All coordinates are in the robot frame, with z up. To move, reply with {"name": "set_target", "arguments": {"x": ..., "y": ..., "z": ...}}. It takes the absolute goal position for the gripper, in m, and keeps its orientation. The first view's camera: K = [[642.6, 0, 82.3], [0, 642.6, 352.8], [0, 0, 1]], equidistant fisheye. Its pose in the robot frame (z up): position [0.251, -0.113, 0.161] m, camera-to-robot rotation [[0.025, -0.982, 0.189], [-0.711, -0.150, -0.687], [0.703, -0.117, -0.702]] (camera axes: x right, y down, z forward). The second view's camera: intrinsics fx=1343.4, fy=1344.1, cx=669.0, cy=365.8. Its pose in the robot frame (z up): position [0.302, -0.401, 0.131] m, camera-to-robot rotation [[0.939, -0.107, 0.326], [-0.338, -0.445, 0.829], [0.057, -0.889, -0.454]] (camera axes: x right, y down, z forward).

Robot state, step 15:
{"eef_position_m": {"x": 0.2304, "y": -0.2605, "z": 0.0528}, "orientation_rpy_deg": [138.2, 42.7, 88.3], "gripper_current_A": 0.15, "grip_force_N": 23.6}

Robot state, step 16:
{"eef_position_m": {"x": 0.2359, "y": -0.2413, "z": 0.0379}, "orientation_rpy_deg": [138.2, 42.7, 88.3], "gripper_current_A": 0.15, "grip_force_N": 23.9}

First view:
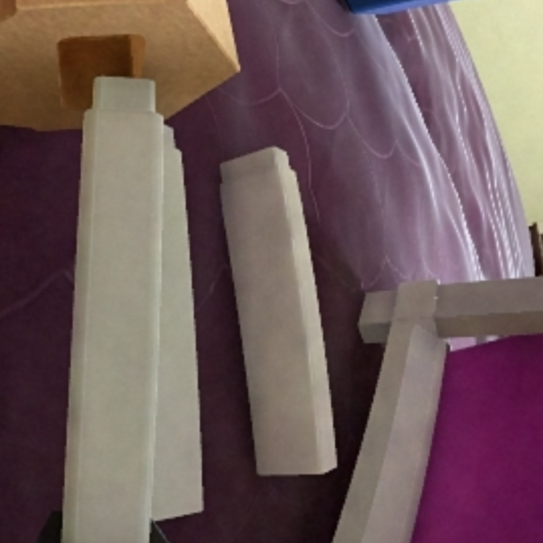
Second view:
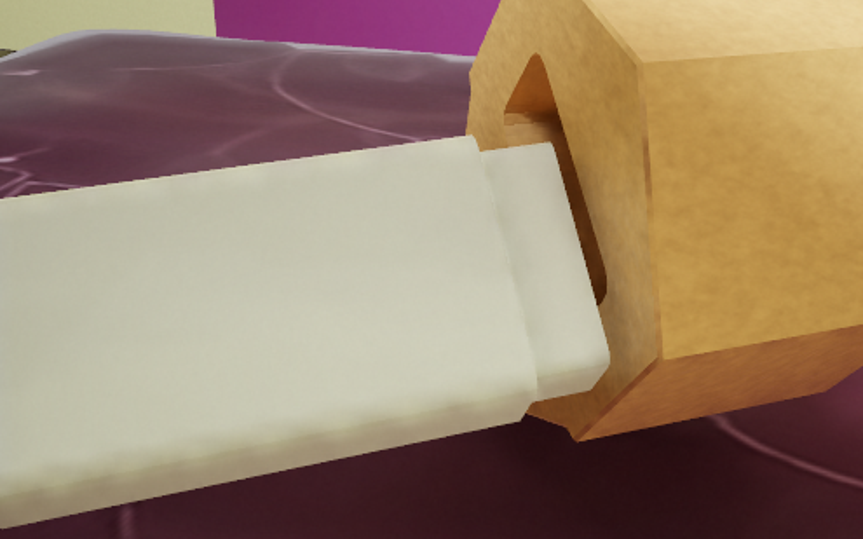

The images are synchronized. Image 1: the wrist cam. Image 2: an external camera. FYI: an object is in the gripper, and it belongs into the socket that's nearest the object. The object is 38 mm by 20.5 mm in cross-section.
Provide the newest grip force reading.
23.9 N
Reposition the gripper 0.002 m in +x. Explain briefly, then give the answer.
Now at {"x": 0.2359, "y": -0.2413, "z": 0.0379}
Move by {"x": 0.0020, "y": 0.0000, "z": 0.0000}
x: 0.2359 + 0.0020 = 0.2379
y: -0.2413 + 0.0000 = -0.2413
z: 0.0379 + 0.0000 = 0.0379
Answer: {"name": "set_target", "arguments": {"x": 0.2379, "y": -0.2413, "z": 0.0379}}
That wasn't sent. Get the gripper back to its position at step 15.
{"name": "set_target", "arguments": {"x": 0.2304, "y": -0.2605, "z": 0.0528}}
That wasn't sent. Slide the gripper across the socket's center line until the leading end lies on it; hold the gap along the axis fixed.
{"name": "set_target", "arguments": {"x": 0.2341, "y": -0.2275, "z": 0.0433}}
